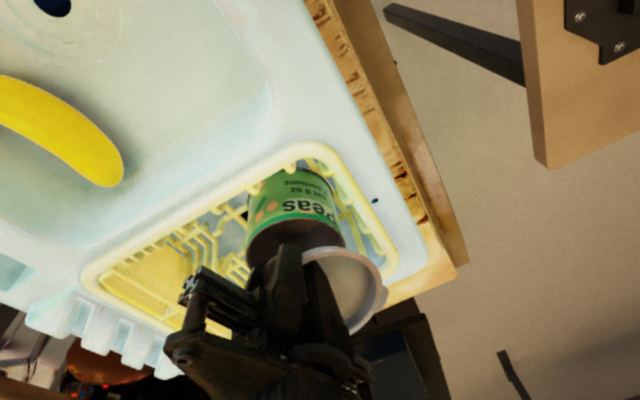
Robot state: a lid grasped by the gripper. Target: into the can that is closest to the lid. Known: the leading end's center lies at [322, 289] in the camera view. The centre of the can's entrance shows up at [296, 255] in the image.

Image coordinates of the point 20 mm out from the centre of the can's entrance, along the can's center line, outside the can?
[299, 281]
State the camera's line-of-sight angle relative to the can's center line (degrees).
48°
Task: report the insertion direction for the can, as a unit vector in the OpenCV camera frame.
[-0.14, -0.60, 0.79]
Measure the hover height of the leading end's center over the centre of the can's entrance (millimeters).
26.6 mm
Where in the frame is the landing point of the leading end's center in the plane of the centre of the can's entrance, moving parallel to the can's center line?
[316, 255]
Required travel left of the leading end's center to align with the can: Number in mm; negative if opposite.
12.5
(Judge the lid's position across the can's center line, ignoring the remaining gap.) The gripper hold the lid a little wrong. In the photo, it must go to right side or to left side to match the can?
Left side
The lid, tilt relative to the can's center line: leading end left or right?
left
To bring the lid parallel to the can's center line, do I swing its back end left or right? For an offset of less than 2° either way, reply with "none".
left
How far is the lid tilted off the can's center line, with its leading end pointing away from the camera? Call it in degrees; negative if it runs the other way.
12
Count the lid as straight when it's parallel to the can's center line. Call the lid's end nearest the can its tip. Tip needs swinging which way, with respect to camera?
Toward the camera.
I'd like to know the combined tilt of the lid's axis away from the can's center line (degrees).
15°
